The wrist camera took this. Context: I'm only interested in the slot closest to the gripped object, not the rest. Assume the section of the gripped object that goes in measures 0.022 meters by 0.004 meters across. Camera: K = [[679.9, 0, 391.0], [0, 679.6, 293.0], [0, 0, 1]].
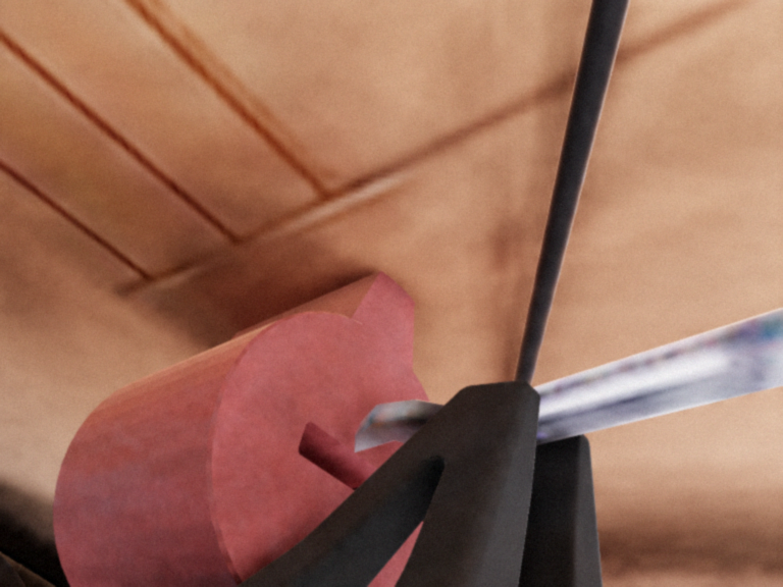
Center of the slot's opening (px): (350, 468)
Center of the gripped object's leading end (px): (378, 460)
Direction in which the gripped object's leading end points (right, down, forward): [-0.62, 0.34, 0.70]
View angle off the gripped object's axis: 39 deg
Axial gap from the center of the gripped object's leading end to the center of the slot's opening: 0.002 m
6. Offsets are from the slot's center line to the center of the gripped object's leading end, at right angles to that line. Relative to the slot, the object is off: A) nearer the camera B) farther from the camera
B
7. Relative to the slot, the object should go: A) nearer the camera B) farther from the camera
A
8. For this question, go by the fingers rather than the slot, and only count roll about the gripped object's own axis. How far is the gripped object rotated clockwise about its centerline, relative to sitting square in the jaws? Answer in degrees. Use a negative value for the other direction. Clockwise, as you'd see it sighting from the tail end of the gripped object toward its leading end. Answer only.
+1
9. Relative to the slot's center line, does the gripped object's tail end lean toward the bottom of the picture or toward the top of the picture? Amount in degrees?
3 deg up
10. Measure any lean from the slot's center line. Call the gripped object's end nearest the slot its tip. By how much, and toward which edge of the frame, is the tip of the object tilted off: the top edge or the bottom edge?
3° toward the bottom edge
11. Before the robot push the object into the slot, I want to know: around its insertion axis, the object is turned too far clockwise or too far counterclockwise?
Too far clockwise
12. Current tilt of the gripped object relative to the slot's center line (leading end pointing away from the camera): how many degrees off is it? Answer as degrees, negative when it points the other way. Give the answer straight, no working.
+8
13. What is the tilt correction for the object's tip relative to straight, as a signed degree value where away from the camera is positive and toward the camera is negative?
-8°
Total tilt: 9 deg
